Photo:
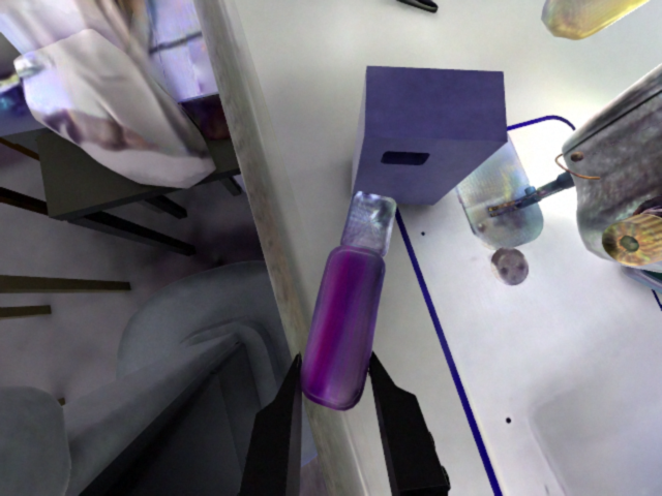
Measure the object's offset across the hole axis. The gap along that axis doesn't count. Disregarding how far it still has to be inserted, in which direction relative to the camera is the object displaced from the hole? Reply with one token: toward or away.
toward

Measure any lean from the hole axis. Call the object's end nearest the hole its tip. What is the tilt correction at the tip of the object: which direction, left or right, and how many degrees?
Left, 9°

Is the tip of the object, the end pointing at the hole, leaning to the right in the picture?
Yes

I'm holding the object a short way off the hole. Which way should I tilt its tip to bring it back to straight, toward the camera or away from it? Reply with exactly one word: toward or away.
toward

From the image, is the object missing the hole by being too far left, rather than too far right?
Yes

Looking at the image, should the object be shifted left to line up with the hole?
No

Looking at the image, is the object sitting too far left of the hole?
Yes
